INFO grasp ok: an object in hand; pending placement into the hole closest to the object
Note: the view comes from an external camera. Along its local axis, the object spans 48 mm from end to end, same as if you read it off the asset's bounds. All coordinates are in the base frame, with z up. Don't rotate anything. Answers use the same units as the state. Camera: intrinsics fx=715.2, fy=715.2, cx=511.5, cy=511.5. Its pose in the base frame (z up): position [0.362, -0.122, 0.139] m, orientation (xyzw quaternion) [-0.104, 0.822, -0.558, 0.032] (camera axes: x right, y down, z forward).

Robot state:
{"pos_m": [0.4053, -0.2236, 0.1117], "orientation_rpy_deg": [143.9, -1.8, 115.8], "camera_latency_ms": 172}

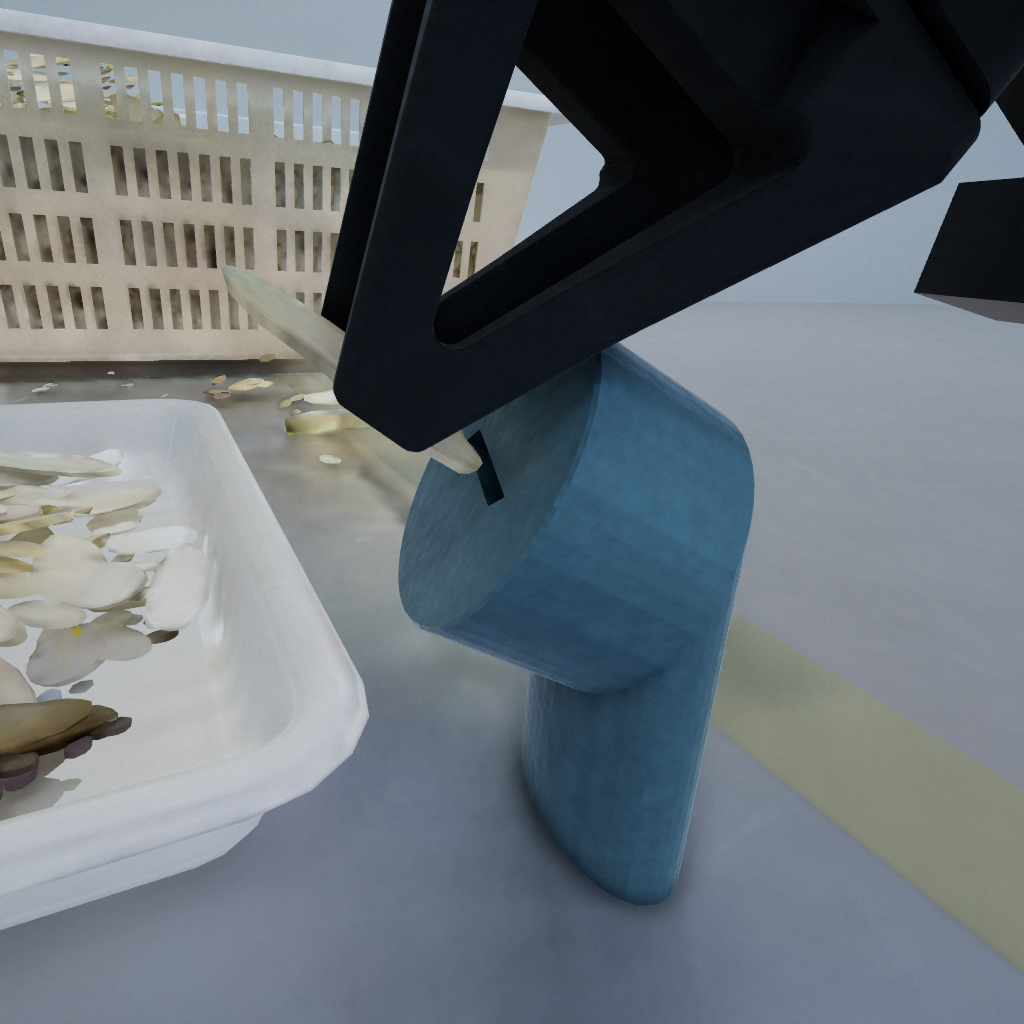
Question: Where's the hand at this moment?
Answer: [0.4053, -0.2236, 0.1117]

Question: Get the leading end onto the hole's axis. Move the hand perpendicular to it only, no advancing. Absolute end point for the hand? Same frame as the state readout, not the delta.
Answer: [0.4053, -0.2236, 0.1117]
